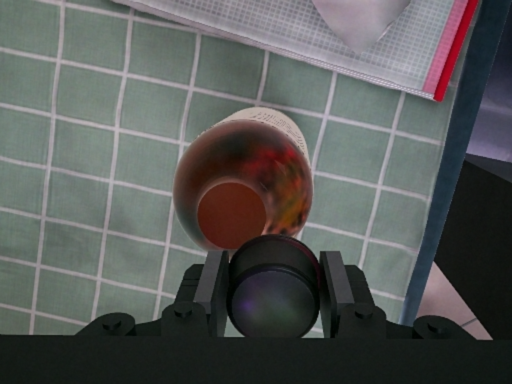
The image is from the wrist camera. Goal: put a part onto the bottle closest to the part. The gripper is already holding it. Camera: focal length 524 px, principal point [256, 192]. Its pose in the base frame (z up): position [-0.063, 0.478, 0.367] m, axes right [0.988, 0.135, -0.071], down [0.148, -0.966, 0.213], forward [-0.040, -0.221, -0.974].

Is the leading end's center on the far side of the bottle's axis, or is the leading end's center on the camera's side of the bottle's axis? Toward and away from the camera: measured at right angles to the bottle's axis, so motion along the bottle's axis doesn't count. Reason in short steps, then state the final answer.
Leading end at [274, 276], bottle at [231, 216]
Gap along the axis ≈ 13.9 mm
Pushed straight on, it lands at [275, 263]
Its miss has a component of 34.6 px away from the camera
Scale that way ≈ 2.51 px/mm
Offset = 34.6 / 2.51 = 13.8 mm
So: far side

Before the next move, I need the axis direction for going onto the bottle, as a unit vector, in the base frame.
[0.00, 0.00, -1.00]

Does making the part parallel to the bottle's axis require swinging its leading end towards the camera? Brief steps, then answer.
If it were straight, the part would be seen about 22° from end-on
It's seen about 28° from end-on
Its back end leans 28 - 22 = 6° away from the camera, so its leading end points towards the camera
So: no

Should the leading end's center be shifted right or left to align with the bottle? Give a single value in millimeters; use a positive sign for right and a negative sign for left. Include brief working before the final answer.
Leading end at [274, 276], bottle at [231, 216]
Gap along the axis ≈ 13.9 mm
Pushed straight on, it lands at [275, 263]
Its miss has a component of 53.9 px right
Scale that way ≈ 2.63 px/mm
Offset = 53.9 / 2.63 = 20.5 mm
So: -20.5

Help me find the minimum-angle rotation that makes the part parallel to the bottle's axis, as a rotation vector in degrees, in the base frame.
[-7, -2, 0]

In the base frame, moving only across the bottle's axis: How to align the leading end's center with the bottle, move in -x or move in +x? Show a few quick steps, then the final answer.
Move right ≈ -20.5 mm, along [1.00, -0.10, 0.00]
Move away from the camera ≈ -13.8 mm, along [-0.10, -1.00, 0.00]
x: -20.5 × 1.0 + -13.8 × -0.1 = -19.1 mm
So: -x

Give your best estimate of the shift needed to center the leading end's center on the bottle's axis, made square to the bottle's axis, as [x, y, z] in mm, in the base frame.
[-19.1, 15.7, 0.0]

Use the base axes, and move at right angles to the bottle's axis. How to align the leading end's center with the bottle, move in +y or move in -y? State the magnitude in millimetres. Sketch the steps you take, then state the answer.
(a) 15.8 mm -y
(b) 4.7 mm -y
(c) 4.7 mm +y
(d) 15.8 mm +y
Move right ≈ -20.5 mm, along [1.00, -0.10, 0.00]
Move away from the camera ≈ -13.8 mm, along [-0.10, -1.00, 0.00]
y: -20.5 × -0.1 + -13.8 × -1.0 = 15.8 mm
So: d

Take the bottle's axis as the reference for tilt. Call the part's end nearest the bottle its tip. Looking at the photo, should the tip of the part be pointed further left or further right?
It should be pointed further right.

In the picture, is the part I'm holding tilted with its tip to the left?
Yes

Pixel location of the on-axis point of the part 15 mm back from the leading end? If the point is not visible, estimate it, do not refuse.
[273, 298]

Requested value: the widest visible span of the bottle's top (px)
70

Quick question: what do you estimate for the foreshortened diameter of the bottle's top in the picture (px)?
66

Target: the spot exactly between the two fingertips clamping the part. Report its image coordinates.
[273, 282]

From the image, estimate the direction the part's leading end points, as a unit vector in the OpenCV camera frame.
[0.06, -0.33, 0.94]

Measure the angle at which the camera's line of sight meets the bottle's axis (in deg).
16
